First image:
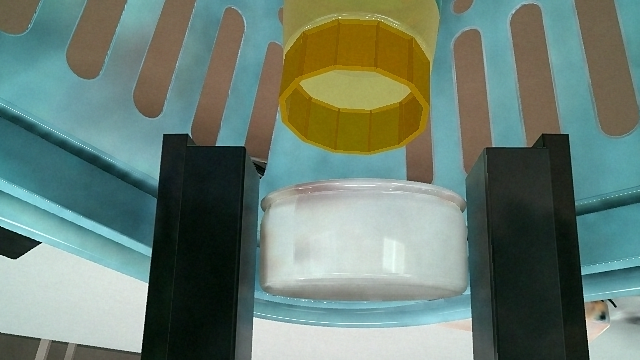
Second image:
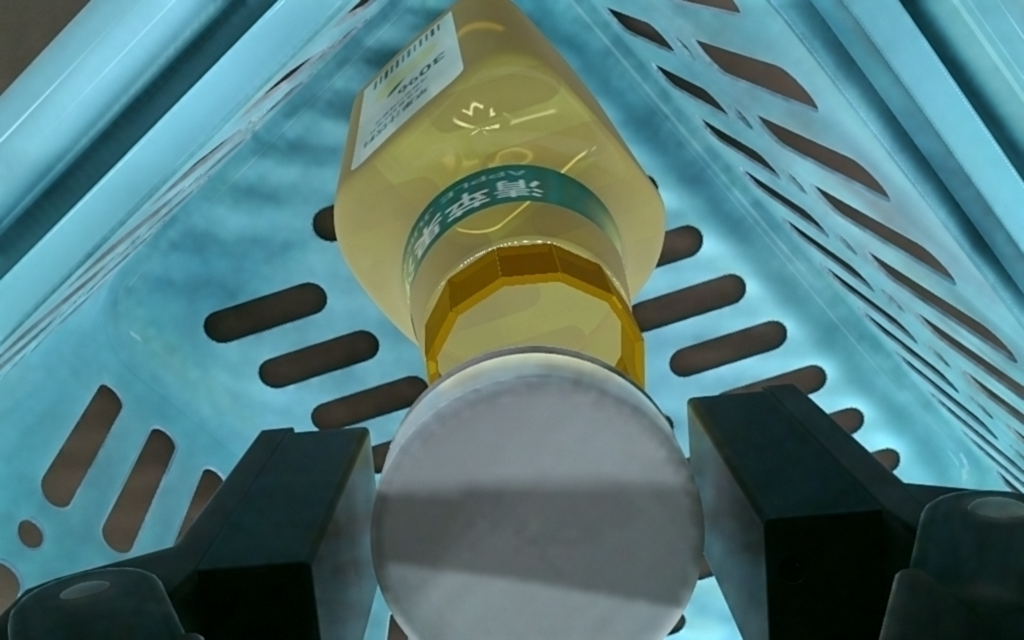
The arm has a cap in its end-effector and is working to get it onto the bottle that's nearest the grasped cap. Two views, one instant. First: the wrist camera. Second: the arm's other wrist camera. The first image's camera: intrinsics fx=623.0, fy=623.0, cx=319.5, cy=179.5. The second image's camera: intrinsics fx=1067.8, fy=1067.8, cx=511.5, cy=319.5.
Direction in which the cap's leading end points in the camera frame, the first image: [0.02, -0.96, 0.26]
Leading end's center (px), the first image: [362, 204]
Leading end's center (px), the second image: [534, 494]
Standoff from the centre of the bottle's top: 24.3 mm
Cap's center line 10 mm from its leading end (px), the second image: [536, 521]
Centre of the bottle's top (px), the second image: [537, 375]
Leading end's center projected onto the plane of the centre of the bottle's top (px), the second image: [517, 404]
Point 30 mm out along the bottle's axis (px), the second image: [562, 486]

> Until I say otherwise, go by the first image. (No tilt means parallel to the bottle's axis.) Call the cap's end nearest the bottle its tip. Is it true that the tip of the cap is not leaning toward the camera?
No
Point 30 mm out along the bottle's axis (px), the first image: [343, 239]

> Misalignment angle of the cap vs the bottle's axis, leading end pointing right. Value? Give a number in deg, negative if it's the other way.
-3.6

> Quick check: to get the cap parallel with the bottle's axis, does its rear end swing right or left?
Left

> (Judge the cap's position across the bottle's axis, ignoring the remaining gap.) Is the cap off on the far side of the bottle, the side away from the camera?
No
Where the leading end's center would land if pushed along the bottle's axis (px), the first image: [368, 103]
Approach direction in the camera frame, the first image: [0.09, -0.86, 0.50]

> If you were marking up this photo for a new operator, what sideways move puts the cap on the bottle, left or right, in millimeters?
Left, 3.1 mm

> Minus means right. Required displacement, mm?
3.1 mm
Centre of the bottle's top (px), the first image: [353, 114]
